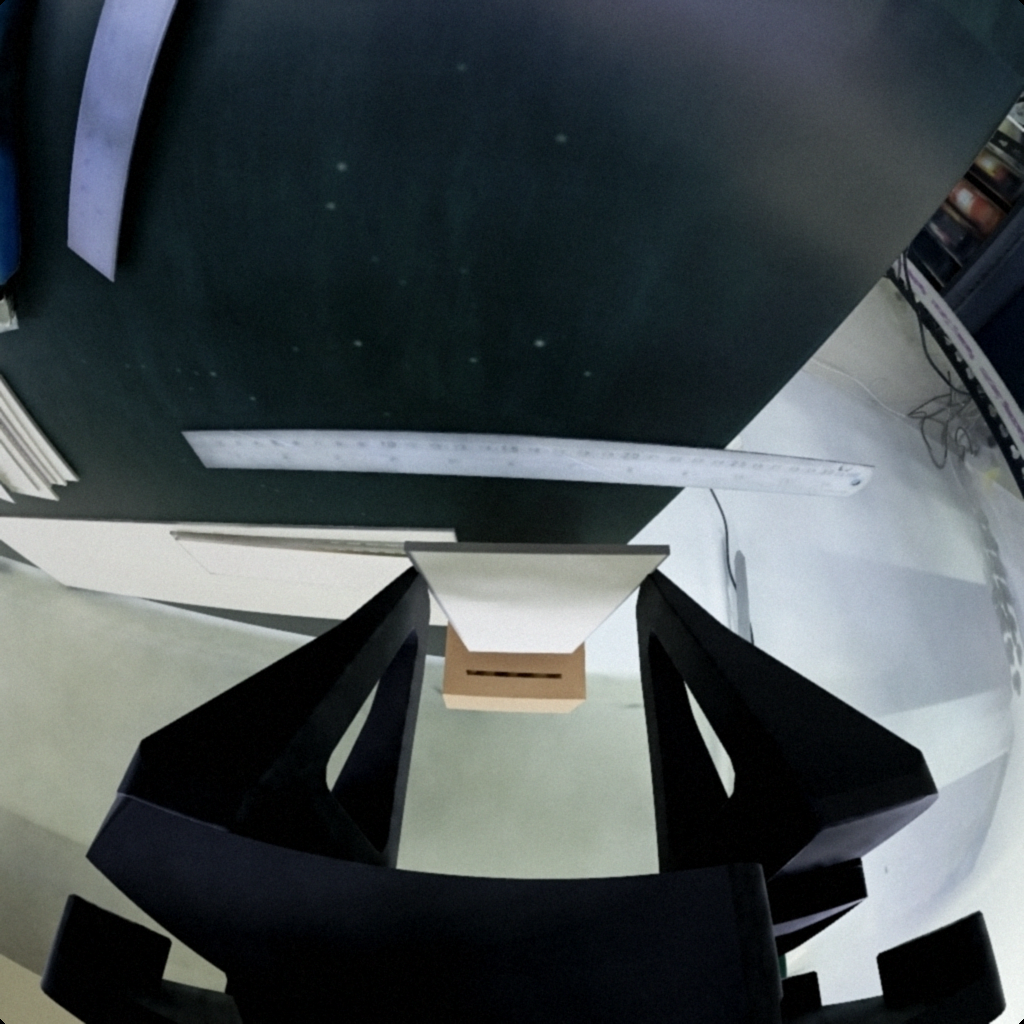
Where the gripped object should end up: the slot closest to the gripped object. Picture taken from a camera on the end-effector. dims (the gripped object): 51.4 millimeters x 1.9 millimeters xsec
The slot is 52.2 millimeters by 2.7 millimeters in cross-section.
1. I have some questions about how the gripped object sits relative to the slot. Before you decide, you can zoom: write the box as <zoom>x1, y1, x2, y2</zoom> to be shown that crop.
<zoom>340, 340, 770, 770</zoom>
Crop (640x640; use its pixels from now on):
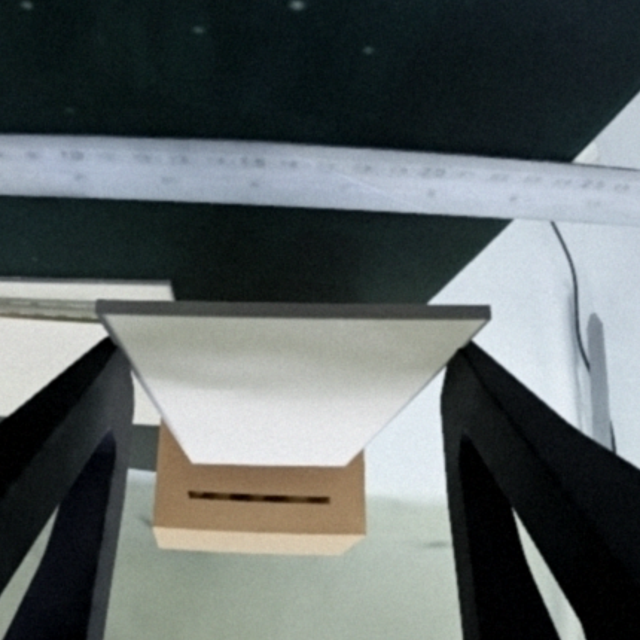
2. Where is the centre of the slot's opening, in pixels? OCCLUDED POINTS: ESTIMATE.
[259, 498]
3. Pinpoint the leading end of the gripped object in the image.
[268, 462]
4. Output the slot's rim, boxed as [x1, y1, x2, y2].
[187, 491, 330, 504]
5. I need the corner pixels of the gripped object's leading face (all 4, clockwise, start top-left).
[192, 457], [344, 460], [344, 466], [192, 463]
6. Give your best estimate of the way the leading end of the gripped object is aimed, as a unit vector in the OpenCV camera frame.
[0.00, 0.39, 0.92]
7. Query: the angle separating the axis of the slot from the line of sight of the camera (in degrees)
13
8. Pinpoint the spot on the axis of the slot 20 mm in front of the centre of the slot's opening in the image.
[264, 486]
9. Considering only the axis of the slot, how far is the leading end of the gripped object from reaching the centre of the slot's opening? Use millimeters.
Hard to tell from nearly end-on: roughly 12 to 40 mm. A side view would help.
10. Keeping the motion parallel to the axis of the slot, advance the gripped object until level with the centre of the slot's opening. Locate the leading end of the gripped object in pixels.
[262, 479]
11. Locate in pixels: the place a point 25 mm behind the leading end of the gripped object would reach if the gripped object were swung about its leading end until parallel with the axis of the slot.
[276, 441]
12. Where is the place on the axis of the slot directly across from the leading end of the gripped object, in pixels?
[265, 482]
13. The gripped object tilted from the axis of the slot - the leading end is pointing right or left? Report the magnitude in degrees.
4° right
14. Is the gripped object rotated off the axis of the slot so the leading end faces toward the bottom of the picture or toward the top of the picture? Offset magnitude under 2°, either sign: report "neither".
up
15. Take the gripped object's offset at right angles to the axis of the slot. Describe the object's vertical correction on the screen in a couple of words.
Move it down
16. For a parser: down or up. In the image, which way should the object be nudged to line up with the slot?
down
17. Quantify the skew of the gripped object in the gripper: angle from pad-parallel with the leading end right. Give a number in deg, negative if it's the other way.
-2
